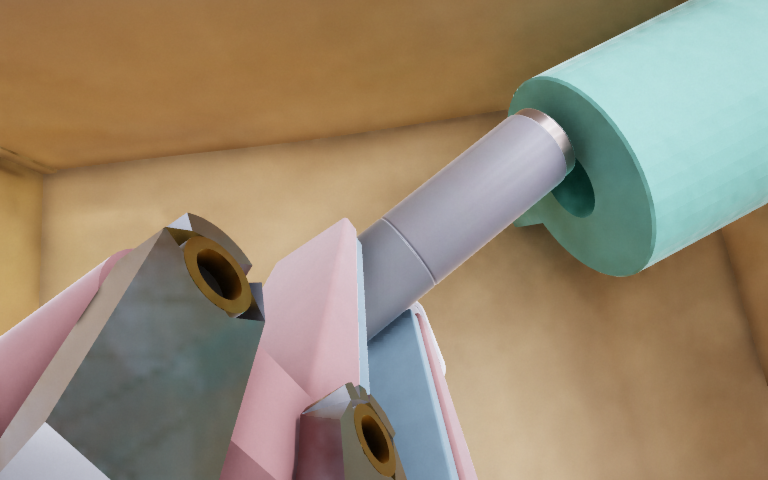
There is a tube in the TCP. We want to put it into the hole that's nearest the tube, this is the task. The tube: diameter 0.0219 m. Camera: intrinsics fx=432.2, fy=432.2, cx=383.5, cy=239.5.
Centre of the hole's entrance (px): [566, 182]
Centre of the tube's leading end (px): [544, 141]
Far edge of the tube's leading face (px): [527, 152]
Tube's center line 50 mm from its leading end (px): [396, 260]
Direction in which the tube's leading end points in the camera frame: [0.78, -0.62, 0.10]
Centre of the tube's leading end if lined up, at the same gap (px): [552, 189]
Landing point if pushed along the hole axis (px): [559, 133]
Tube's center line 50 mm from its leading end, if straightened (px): [374, 227]

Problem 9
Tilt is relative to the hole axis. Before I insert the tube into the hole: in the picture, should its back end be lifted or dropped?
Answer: Lifted

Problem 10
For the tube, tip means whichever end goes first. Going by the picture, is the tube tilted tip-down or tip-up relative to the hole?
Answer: tip-up

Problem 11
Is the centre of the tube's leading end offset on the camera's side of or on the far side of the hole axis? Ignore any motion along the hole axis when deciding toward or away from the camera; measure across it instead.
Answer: Camera's side

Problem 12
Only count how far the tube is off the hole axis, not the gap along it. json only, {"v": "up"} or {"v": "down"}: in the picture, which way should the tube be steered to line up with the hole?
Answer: {"v": "down"}

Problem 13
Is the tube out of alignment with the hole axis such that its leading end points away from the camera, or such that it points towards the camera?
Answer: Away
